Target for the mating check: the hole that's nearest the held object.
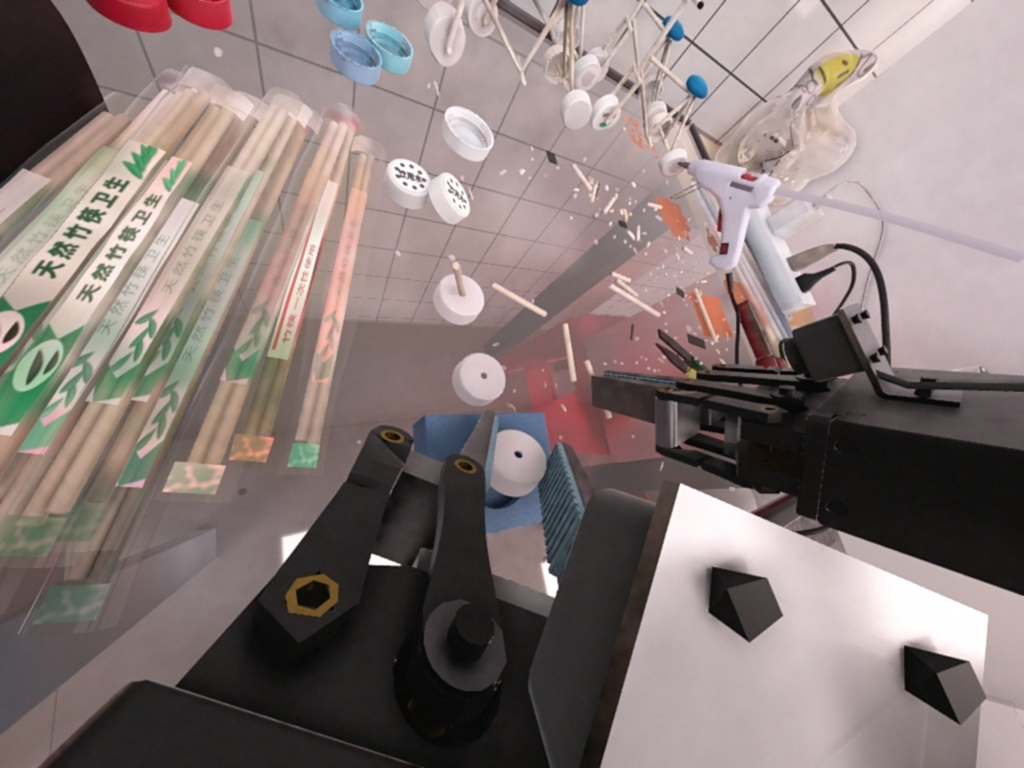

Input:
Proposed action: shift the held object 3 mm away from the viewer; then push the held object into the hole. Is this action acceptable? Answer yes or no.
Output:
No. That move goes the wrong way. Swing the held object's tail end 25.4° toward the bottom of the picture, pivoting on its leading end. Move the held object 3 mm toward the viewer. Then guide it straight in.
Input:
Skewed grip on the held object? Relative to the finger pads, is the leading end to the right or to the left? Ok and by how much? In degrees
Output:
Right, 0.2°
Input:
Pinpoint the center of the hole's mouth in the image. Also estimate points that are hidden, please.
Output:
(498, 471)
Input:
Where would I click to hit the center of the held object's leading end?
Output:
(509, 467)
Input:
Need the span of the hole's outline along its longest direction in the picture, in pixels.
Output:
72 px
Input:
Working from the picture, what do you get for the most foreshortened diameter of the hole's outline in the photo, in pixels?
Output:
62 px
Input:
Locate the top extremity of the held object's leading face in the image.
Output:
(498, 441)
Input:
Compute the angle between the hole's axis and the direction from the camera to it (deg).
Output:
27.5°
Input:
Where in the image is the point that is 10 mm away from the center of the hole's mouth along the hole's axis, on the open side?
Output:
(507, 469)
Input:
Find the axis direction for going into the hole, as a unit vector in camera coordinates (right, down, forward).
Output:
[-0.49, 0.31, 0.82]
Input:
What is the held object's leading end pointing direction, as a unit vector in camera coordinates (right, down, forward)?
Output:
[-0.36, 0.69, 0.63]
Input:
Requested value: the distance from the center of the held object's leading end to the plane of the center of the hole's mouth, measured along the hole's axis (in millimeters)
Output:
7 mm
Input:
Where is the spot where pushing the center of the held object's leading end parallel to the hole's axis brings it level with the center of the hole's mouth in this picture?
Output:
(503, 468)
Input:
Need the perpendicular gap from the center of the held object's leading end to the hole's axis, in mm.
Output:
4 mm
